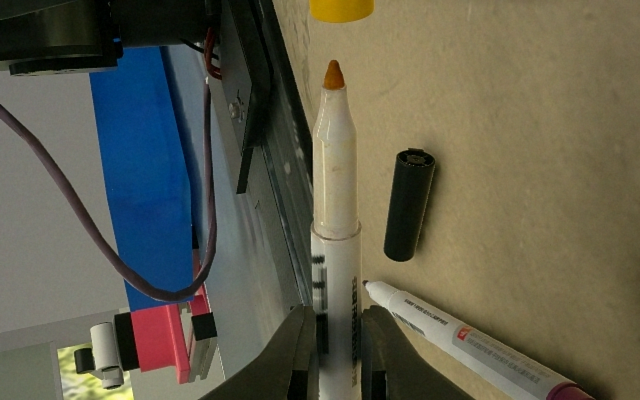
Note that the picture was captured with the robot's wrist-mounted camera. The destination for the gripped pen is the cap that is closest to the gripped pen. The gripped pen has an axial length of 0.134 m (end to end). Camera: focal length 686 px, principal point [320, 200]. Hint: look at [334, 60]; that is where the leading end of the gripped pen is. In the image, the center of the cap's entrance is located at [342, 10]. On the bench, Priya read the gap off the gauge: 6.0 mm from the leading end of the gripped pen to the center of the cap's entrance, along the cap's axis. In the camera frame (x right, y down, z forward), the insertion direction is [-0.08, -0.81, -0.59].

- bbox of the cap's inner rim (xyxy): [315, 0, 370, 21]
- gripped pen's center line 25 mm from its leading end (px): [335, 187]
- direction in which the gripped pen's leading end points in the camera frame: [-0.02, -0.84, -0.54]
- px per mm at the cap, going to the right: 5.9
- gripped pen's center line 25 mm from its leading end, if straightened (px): [343, 183]
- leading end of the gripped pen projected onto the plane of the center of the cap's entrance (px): [331, 25]
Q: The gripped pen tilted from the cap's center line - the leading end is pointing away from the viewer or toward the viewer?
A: away
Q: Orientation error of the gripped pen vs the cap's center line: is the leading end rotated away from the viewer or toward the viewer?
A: away
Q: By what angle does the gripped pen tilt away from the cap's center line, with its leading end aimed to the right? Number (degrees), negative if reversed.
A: 3.3
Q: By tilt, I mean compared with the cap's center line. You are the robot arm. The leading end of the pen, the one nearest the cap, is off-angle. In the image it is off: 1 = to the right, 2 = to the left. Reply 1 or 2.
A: 1
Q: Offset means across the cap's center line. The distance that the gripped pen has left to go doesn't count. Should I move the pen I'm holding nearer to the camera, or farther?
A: I should move it farther.
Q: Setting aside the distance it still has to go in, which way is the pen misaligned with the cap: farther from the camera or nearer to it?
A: Nearer
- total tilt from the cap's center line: 4.7°
